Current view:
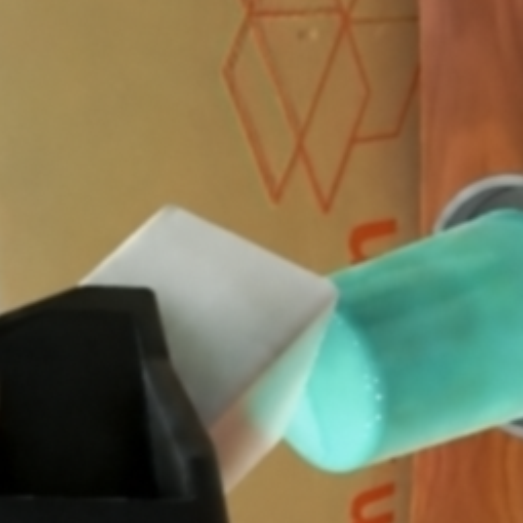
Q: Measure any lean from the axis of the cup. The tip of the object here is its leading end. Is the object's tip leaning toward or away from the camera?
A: It's leaning away from the camera.
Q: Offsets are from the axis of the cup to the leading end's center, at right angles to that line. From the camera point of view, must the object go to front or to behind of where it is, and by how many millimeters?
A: To behind, 9 mm
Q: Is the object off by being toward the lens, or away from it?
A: Toward the lens, 9 mm.
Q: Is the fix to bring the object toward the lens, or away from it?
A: Away from the lens, 9 mm.
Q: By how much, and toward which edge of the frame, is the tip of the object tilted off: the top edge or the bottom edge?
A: 18.4° toward the top edge
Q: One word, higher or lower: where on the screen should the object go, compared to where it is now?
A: lower
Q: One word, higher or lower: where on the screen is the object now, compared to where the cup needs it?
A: higher
